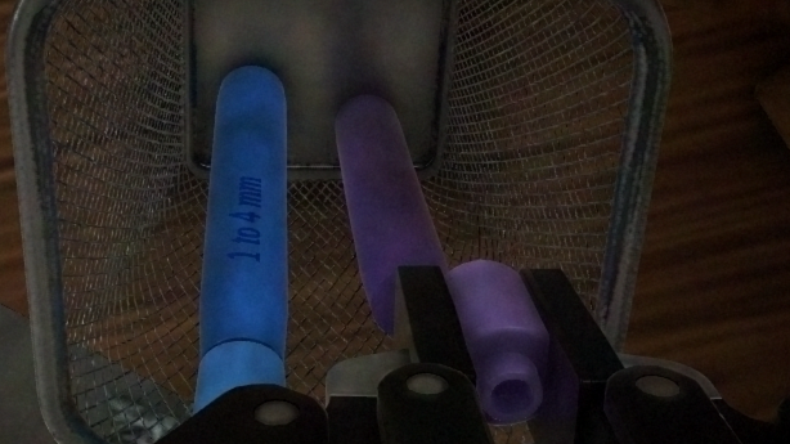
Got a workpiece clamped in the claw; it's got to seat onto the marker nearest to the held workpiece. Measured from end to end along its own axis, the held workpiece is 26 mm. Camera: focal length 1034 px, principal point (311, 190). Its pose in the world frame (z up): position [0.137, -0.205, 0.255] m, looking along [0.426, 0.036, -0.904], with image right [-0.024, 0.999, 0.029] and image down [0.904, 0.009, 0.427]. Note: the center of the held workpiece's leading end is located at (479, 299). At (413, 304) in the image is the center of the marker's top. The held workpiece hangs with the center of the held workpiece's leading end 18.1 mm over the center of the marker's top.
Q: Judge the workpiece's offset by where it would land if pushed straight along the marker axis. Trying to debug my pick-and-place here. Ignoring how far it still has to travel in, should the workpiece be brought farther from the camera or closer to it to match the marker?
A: Farther

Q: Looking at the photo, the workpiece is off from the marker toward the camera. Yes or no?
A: Yes

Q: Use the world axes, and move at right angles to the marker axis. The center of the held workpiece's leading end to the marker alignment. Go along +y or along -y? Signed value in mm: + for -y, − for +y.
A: 7.9

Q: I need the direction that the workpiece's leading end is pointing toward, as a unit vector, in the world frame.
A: [-0.01, 0.00, -1.00]

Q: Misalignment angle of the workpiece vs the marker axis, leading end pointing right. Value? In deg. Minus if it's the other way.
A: 0

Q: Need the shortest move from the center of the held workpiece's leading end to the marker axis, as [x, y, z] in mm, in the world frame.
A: [12.1, -7.9, 0.0]

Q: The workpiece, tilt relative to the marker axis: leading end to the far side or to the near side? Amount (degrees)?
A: 1 degree to the near side

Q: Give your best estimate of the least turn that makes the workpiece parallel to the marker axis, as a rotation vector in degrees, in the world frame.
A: [0, -1, 0]
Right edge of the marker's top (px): (455, 293)
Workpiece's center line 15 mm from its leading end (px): (496, 353)
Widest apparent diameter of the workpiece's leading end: 98 px
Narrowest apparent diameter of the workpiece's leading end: 81 px
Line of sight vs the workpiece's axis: 34 degrees
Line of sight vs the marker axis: 32 degrees
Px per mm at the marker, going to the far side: 4.6
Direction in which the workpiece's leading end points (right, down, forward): [-0.02, -0.44, 0.90]
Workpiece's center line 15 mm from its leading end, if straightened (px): (496, 351)
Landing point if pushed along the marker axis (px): (461, 247)
